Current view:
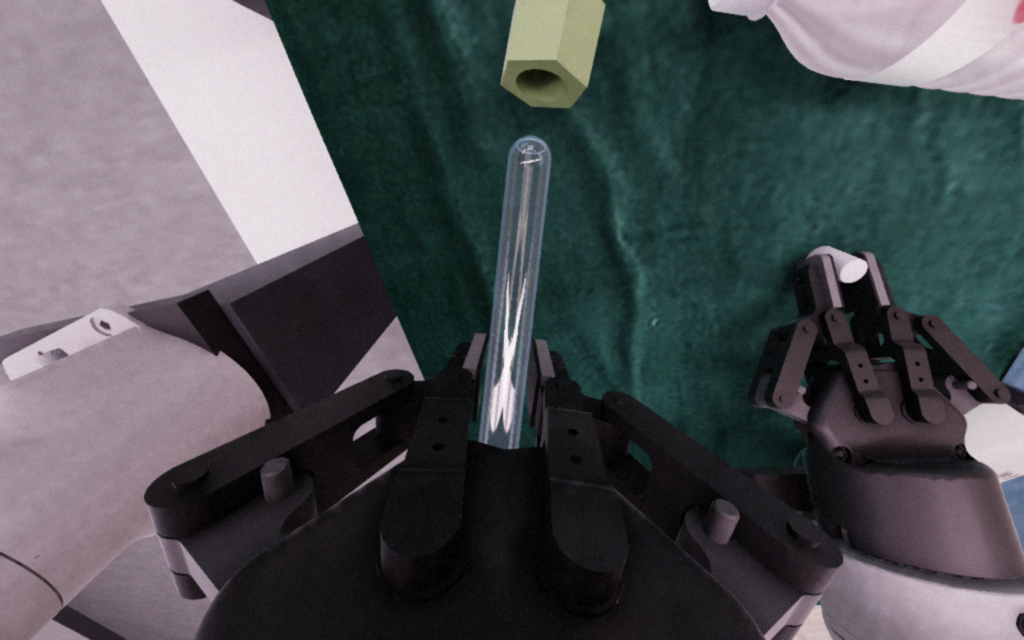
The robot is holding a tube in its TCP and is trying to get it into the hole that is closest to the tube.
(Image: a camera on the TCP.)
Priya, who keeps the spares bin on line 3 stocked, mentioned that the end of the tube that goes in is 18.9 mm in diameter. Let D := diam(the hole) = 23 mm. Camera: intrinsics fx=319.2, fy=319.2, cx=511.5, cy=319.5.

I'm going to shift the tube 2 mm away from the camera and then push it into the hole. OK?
Not yet. Swing the tube's tail end 5° left and 6° away from the camera, pivoting on its leading end. Then make that move, and slide it straight in.
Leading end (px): (531, 138)
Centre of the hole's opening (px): (542, 86)
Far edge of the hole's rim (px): (539, 100)
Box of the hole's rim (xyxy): [516, 69, 568, 101]
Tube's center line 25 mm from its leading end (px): (525, 196)
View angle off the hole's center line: 63°
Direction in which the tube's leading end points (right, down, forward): [0.11, -0.99, -0.06]
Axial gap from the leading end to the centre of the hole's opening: 22 mm
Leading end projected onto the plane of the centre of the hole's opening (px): (542, 84)
